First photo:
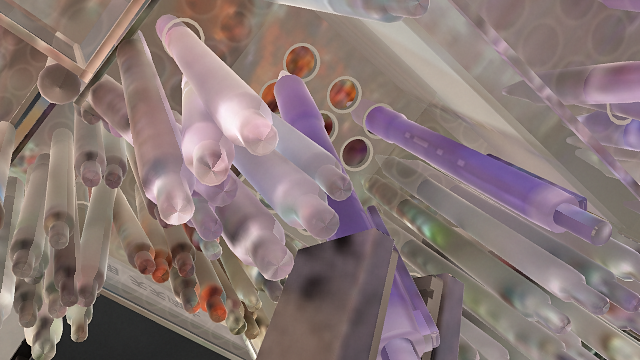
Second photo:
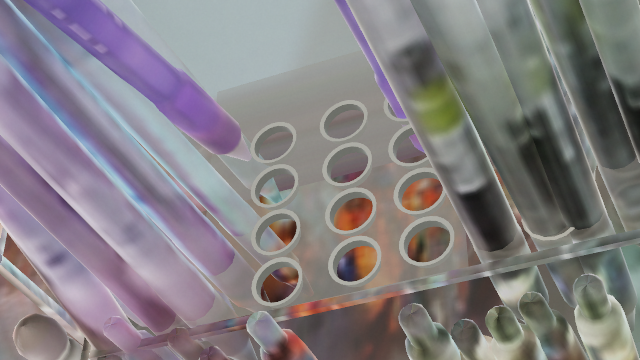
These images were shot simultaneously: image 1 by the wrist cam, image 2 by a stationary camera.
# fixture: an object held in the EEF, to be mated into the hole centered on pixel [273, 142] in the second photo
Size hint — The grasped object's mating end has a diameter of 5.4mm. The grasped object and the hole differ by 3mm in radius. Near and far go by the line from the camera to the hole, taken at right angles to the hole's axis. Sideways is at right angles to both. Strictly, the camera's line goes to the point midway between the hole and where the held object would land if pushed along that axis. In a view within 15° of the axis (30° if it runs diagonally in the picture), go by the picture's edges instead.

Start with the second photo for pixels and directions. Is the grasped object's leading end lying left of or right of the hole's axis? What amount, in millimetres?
Left, 7.7 mm

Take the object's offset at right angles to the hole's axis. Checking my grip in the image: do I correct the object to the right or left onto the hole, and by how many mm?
Right, 7.7 mm

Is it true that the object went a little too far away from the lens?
No

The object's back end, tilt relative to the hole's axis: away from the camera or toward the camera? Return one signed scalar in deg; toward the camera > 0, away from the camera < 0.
+12.1

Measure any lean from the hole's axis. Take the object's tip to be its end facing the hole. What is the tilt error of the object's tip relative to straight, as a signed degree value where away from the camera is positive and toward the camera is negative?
+12.1°
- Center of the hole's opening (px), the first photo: [301, 62]
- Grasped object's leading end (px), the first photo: [282, 72]
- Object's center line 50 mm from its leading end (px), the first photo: [308, 135]
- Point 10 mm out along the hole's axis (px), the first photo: [311, 67]
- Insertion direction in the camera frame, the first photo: [-0.35, -0.31, 0.88]
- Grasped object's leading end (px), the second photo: [249, 159]
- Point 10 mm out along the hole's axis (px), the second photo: [257, 120]
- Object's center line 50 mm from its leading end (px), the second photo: [154, 78]
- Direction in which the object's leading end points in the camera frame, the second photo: [0.38, 0.35, 0.86]
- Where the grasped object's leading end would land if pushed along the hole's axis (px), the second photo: [255, 166]
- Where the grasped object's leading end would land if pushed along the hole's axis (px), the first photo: [279, 70]
